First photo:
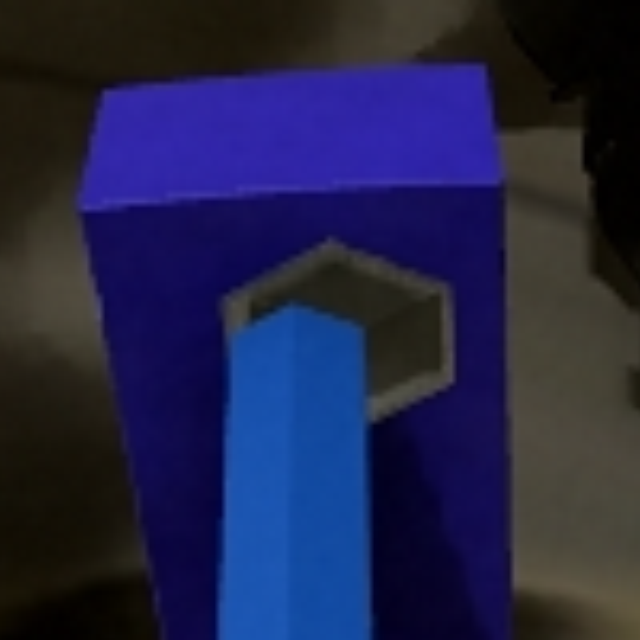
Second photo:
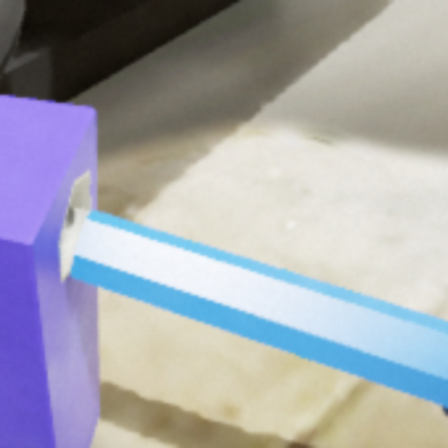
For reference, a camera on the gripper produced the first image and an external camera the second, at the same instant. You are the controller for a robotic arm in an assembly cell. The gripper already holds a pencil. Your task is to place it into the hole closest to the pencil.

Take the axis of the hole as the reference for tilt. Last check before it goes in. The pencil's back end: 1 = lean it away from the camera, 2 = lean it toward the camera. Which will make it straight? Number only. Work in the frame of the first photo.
2
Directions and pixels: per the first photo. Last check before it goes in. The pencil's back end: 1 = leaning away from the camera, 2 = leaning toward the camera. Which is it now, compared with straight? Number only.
1
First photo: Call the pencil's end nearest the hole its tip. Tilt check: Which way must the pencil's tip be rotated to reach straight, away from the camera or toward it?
The tip must be rotated 8.6° away from the camera.
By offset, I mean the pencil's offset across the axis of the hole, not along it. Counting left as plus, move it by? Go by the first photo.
-2 mm
